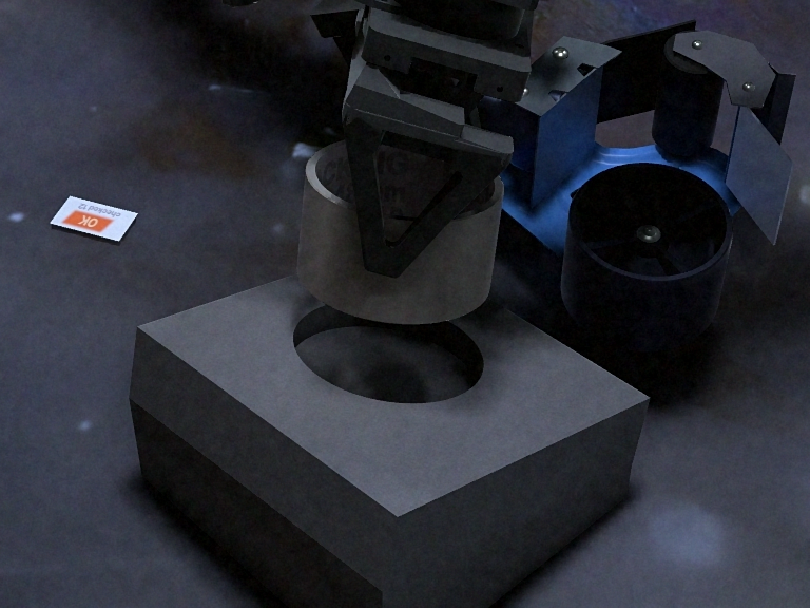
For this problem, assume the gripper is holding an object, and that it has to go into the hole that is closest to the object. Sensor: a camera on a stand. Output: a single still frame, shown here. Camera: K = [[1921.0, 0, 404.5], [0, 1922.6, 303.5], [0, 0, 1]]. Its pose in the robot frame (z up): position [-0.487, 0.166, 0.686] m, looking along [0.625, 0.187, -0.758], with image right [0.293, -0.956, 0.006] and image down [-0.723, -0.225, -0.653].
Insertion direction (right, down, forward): [-0.17, 0.86, 0.49]

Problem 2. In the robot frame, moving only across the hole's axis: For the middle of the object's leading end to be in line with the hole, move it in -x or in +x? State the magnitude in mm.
-x, 3.5 mm
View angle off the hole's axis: 59°
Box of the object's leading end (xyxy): [296, 232, 490, 325]

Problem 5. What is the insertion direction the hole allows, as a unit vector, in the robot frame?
[-0.36, 0.06, -0.93]

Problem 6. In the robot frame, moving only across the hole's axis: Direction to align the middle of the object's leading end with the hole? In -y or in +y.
-y
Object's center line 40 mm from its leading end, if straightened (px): [408, 195]

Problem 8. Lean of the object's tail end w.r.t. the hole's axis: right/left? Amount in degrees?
Left, 3°

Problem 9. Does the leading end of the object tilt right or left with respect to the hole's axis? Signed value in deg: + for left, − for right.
-3

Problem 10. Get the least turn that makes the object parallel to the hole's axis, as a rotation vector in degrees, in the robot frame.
[3, 0, -1]

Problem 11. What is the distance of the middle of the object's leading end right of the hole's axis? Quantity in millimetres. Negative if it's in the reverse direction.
-3.9

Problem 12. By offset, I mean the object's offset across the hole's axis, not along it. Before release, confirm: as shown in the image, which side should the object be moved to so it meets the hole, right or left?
Right
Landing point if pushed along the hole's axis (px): [381, 342]
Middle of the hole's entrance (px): [388, 349]

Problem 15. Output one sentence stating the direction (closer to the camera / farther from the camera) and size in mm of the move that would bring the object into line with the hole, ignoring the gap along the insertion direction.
Move it 4.5 mm closer to the camera.
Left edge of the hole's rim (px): [293, 331]
